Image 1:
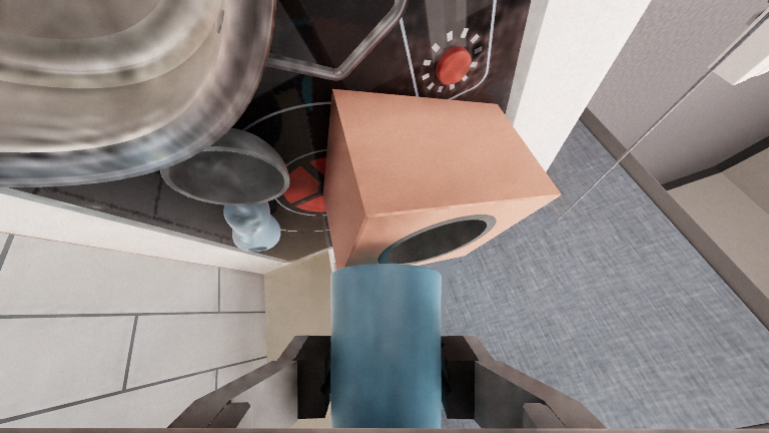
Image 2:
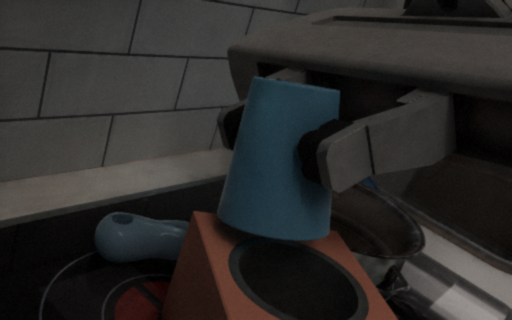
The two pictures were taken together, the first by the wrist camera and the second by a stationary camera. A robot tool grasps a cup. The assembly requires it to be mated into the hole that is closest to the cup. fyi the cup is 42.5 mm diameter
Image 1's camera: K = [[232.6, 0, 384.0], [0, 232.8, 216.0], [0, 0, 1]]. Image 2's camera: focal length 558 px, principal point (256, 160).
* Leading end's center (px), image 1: (385, 276)
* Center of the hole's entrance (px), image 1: (435, 244)
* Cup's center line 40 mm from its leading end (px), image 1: (385, 403)
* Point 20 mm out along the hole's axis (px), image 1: (454, 291)
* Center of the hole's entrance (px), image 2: (298, 279)
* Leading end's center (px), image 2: (272, 221)
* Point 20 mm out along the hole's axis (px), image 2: (319, 231)
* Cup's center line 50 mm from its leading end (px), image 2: (295, 89)
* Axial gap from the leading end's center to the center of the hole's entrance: 7.7 mm
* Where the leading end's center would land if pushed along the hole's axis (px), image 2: (266, 238)
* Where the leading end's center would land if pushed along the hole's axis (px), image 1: (380, 258)
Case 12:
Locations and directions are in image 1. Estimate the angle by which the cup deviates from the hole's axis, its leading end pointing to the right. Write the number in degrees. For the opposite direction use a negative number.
15
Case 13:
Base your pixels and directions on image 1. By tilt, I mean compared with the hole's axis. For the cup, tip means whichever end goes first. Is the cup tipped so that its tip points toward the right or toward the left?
Its tip points toward the right.
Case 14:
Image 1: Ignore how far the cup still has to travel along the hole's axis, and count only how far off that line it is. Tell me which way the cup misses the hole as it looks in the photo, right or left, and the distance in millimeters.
Left, 23.6 millimeters
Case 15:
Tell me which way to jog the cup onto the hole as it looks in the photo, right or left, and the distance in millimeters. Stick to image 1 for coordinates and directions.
Right, 23.6 millimeters
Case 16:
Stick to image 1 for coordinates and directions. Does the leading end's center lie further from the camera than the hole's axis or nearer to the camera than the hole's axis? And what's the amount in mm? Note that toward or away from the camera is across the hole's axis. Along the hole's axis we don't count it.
Nearer, 6.2 mm
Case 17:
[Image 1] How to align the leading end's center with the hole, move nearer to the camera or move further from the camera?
Further
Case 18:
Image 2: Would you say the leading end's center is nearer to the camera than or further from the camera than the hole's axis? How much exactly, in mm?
Further, 18.1 mm
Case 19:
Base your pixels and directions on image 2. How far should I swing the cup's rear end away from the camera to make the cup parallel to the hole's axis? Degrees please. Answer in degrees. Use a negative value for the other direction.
-10
